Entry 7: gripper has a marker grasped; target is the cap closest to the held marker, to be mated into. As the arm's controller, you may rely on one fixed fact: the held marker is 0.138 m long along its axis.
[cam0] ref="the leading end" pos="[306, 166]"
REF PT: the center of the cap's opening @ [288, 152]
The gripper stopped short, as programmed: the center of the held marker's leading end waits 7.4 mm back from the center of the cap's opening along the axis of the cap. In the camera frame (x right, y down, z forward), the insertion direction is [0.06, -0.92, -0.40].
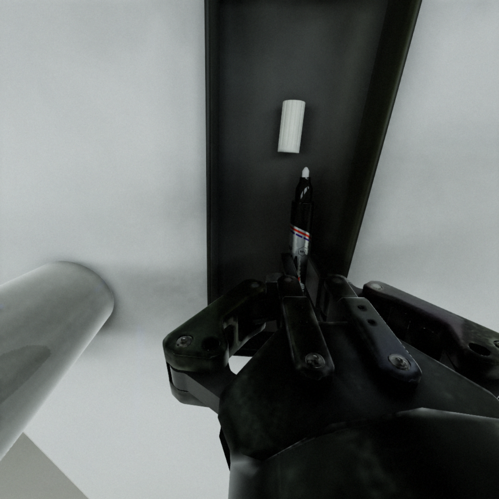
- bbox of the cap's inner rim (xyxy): [279, 151, 297, 153]
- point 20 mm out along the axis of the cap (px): [284, 184]
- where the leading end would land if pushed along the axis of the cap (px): [308, 153]
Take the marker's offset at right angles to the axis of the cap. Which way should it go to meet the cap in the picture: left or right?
Left
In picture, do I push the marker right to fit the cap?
No
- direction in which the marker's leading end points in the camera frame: [0.00, -0.93, -0.36]
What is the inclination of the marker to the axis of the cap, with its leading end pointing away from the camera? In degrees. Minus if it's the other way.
+2
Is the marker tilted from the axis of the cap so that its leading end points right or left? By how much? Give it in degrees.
left, 4°
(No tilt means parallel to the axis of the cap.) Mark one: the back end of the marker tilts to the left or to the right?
right
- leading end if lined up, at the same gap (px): [286, 164]
